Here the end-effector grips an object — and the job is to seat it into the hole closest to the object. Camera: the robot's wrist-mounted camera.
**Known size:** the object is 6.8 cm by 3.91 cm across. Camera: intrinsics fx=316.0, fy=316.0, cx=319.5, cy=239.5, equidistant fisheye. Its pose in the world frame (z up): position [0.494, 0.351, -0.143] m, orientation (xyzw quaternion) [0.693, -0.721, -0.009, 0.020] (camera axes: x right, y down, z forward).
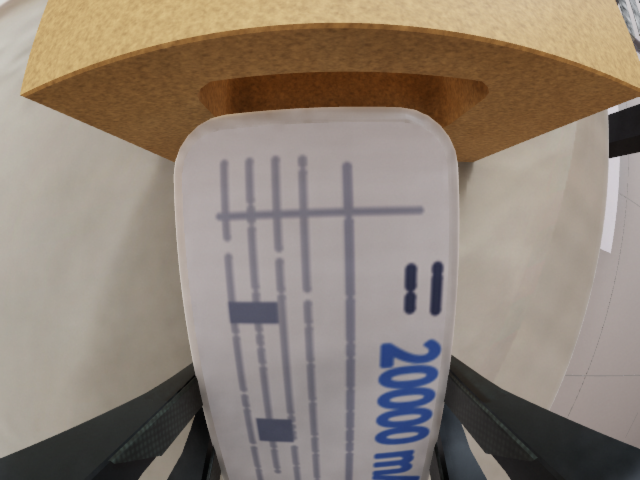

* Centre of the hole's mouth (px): [344, 107]
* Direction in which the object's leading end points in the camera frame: [-0.03, -0.99, -0.11]
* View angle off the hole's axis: 68.6°
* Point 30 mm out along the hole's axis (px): [350, 221]
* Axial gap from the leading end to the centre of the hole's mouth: 2.8 mm
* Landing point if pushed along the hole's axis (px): [313, 111]
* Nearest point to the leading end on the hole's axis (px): [344, 116]
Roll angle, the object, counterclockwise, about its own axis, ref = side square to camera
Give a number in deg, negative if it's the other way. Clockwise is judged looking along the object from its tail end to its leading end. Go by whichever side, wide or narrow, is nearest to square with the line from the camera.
1.7
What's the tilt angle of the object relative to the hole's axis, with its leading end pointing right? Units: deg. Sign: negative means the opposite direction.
0.5
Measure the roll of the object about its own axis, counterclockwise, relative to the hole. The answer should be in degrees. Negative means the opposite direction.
1.8
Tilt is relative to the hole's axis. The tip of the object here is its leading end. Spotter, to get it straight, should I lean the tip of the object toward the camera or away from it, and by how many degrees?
Away from the camera, 3.9°
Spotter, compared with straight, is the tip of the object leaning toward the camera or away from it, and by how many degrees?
Toward the camera, 3.9°
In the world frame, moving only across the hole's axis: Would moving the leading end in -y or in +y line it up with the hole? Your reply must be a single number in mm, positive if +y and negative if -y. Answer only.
-8.0
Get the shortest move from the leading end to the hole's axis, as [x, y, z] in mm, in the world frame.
[0.0, -8.0, 2.9]
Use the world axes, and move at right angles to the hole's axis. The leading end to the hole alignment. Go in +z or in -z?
+z
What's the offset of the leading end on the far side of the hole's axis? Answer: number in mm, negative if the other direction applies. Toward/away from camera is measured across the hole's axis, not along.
2.4
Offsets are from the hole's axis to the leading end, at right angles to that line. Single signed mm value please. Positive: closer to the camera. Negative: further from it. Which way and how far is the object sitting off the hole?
-2.4
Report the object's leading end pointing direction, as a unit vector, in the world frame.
[1.00, -0.01, 0.07]
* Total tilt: 3.9°
